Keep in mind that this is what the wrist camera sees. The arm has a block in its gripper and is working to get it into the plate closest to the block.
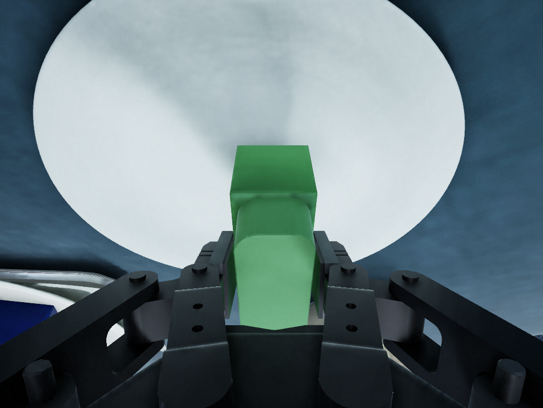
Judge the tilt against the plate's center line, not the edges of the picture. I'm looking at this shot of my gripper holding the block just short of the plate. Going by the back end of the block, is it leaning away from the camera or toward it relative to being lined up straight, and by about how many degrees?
Toward the camera, 14°
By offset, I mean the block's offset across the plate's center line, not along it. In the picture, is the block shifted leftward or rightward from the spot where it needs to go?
It's shifted rightward.
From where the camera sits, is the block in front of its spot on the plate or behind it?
in front
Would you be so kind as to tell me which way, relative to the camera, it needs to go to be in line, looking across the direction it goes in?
Away from the camera
